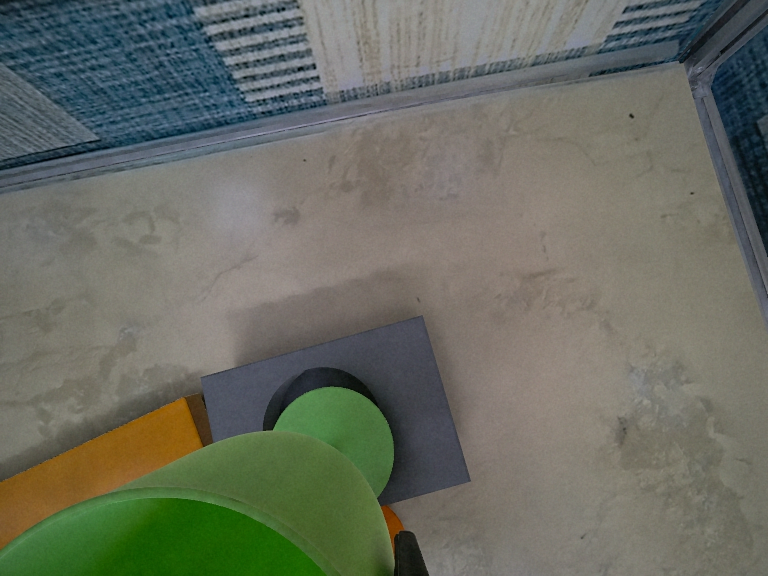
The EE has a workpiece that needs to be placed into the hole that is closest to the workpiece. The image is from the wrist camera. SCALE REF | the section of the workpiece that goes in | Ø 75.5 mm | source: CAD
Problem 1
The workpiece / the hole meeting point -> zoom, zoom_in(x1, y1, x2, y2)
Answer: zoom_in(110, 186, 500, 576)
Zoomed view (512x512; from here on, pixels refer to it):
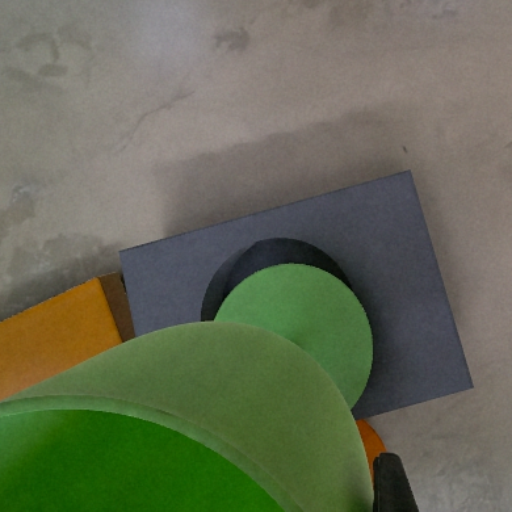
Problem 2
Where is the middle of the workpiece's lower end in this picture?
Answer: (290, 347)
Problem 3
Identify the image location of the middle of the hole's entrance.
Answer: (278, 318)
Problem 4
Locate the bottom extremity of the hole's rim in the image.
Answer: (276, 403)
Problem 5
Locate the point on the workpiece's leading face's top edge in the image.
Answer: (292, 263)
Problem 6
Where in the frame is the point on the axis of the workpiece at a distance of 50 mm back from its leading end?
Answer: (266, 389)
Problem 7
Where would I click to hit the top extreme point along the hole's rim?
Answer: (280, 237)
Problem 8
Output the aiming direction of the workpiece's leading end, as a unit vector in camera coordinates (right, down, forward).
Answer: [0.03, 0.15, 0.99]
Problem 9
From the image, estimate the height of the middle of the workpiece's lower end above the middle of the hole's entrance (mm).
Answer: 13 mm
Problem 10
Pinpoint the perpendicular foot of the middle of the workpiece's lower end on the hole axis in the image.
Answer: (273, 325)
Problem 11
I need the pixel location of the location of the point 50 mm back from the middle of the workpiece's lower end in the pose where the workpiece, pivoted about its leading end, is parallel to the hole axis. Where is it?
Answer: (265, 391)
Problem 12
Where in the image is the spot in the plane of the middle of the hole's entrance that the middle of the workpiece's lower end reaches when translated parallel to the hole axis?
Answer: (295, 339)
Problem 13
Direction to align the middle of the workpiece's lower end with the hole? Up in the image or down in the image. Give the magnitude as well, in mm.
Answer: up, 10 mm
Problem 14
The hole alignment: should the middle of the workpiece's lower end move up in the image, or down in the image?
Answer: up
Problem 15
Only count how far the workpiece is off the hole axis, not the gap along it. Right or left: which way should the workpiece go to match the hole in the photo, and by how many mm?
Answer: Left, 8 mm
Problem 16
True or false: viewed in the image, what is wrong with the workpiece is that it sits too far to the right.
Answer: True
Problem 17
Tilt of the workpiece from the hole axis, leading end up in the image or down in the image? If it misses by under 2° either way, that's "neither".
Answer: neither
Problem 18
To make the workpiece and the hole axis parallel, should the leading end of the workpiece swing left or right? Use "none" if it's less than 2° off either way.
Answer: none
